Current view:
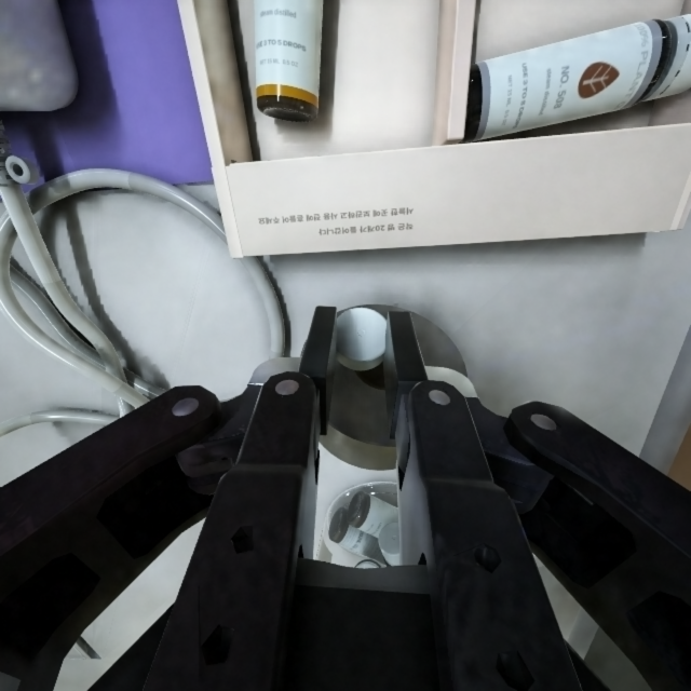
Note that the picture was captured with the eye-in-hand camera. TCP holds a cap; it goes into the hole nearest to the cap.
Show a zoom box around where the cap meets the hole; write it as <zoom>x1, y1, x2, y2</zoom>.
<zoom>280, 290, 460, 470</zoom>
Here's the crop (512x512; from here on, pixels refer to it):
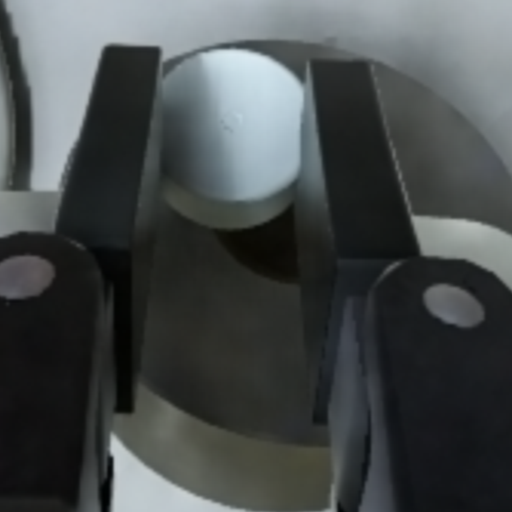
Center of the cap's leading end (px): (228, 153)
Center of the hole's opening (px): (295, 206)
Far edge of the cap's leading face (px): (245, 83)
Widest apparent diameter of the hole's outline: 164 px
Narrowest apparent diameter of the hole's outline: 133 px
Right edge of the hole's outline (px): (376, 224)
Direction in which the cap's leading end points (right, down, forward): [0.00, 0.39, 0.92]
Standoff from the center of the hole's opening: 14.5 mm
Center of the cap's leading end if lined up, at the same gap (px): (311, 146)
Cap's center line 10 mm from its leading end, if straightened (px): (236, 104)
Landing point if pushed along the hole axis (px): (219, 213)
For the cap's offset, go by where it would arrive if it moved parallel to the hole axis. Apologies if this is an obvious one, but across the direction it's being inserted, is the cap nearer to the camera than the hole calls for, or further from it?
nearer
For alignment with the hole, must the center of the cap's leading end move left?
No
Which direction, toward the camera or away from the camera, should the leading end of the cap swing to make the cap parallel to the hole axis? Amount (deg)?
15° toward
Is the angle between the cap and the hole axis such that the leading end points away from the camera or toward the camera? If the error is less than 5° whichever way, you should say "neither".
Away
